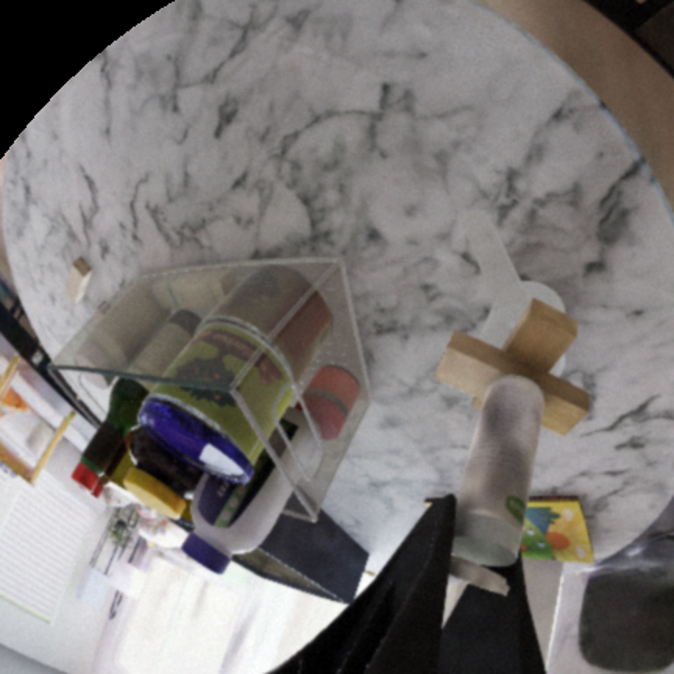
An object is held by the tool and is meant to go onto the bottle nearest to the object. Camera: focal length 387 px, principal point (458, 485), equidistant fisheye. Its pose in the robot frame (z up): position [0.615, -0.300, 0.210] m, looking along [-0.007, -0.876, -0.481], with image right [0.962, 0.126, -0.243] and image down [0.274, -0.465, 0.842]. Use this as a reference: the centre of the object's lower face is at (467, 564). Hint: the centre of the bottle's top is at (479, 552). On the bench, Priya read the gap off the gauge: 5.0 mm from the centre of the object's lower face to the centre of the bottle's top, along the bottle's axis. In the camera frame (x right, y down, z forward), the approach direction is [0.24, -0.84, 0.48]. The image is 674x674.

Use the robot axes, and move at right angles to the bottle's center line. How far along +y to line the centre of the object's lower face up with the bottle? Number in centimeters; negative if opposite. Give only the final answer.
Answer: 0.20
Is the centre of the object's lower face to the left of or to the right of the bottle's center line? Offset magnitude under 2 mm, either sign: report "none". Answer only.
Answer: Left
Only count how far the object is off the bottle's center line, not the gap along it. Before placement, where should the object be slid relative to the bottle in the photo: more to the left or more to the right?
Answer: It should be slid more to the right.
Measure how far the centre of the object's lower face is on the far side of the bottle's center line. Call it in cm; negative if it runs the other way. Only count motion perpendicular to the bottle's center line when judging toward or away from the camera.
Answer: 0.17
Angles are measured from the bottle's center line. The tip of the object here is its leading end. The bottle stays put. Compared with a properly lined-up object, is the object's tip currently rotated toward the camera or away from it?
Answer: The tip is rotated 11.1° toward the camera.
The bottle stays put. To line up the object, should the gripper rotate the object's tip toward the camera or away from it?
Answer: Rotate the tip 11.1° away from the camera.
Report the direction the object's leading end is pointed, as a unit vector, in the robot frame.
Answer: [0.09, 0.20, -0.98]
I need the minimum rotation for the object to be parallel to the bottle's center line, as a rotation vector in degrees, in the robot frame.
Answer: [-12, 5, 0]
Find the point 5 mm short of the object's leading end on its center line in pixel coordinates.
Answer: (463, 576)
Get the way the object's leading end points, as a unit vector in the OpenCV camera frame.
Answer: [0.35, -0.89, 0.29]
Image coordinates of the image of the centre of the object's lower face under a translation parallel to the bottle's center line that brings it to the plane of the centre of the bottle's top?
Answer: (470, 552)
